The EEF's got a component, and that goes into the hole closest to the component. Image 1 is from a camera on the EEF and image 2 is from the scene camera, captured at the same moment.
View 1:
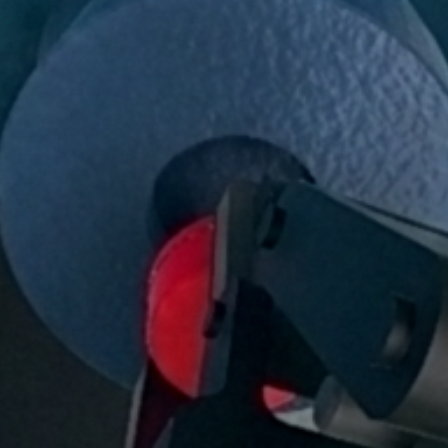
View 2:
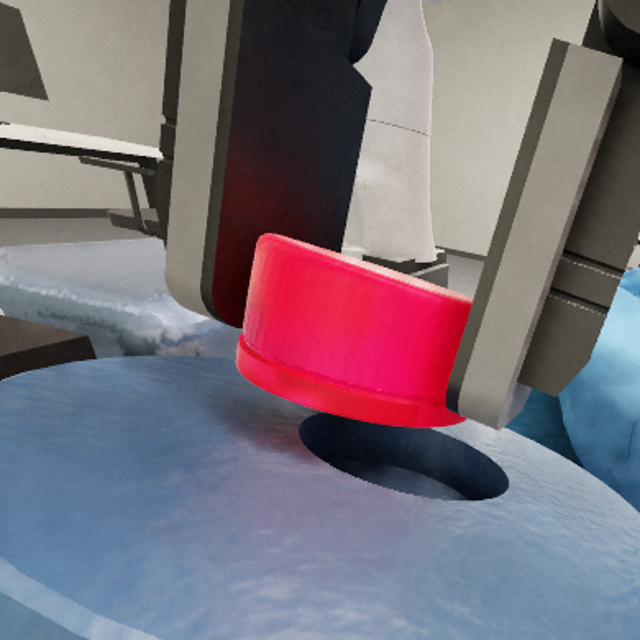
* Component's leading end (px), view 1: (239, 289)
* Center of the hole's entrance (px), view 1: (234, 220)
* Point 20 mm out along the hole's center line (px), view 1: (224, 277)
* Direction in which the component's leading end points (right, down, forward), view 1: [0.05, -0.30, 0.95]
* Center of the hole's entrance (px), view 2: (412, 450)
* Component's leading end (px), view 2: (366, 383)
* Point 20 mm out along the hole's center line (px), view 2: (451, 330)
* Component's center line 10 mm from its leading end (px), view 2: (382, 317)
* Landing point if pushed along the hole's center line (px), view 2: (351, 437)
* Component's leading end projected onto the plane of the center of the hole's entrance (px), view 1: (242, 265)

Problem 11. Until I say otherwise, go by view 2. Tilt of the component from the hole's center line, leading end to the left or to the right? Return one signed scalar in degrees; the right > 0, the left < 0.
2.5

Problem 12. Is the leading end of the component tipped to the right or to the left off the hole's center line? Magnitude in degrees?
2.5° right

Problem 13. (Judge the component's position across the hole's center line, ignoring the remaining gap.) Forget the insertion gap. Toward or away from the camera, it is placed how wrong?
Too much toward the camera

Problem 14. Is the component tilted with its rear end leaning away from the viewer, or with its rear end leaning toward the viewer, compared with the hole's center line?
Toward
